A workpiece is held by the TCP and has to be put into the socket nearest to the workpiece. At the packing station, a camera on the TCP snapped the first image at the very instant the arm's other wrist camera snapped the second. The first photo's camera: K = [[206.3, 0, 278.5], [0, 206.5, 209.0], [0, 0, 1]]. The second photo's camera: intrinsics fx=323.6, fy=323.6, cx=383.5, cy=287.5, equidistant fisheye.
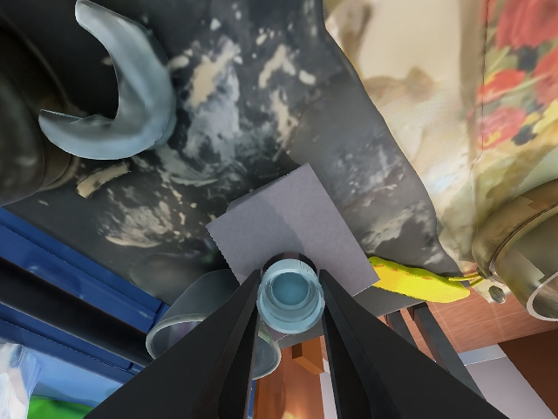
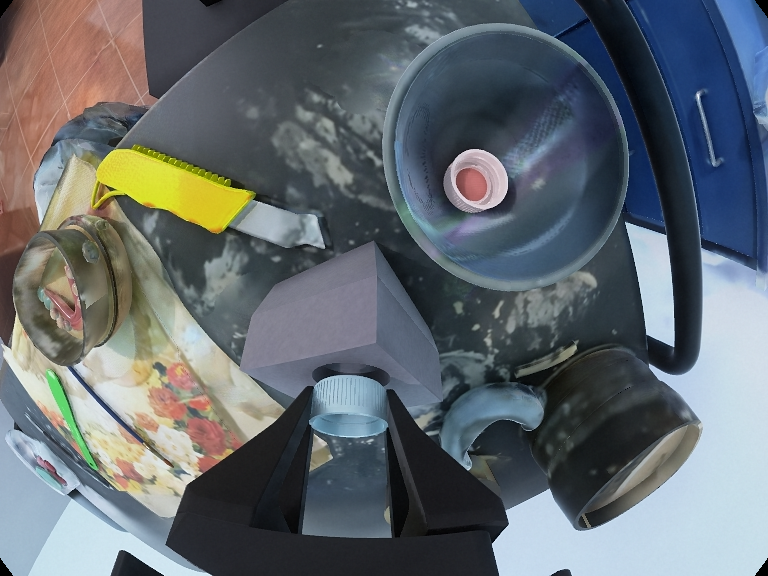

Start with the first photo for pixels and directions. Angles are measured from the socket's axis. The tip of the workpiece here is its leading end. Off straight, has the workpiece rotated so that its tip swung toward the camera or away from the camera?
Toward the camera
